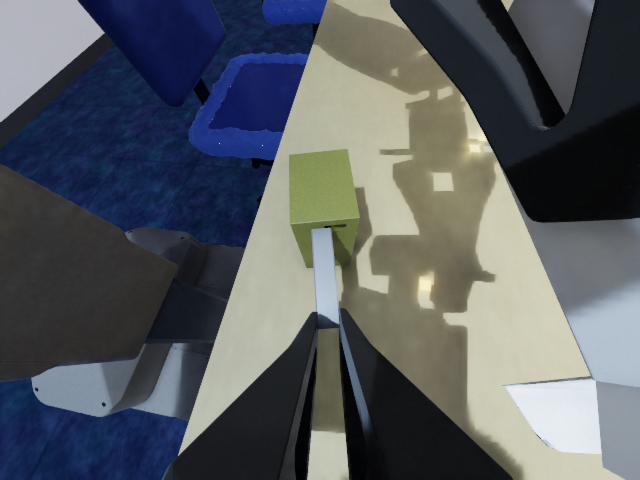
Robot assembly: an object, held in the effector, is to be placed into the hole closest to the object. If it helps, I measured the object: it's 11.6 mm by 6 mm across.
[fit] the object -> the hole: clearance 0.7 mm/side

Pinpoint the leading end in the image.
(321, 230)

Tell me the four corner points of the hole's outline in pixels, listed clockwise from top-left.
(324, 226), (346, 223), (346, 230), (324, 232)

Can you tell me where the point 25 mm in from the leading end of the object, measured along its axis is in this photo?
(324, 272)

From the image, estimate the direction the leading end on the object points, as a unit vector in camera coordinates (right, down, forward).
[-0.07, -0.92, 0.38]

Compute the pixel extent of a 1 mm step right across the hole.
1.7

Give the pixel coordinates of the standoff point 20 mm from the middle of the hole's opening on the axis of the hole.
(339, 260)

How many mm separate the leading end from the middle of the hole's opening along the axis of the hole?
1 mm

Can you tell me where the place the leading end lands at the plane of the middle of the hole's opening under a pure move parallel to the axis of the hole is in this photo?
(321, 229)

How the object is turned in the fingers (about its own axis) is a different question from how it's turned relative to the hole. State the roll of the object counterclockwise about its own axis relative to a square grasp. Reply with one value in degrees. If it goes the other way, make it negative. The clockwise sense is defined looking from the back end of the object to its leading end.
1

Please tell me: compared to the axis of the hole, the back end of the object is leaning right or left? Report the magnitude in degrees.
0 degrees

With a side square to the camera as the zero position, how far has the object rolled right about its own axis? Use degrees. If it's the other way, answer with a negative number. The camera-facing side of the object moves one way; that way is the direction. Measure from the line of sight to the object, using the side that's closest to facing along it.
0
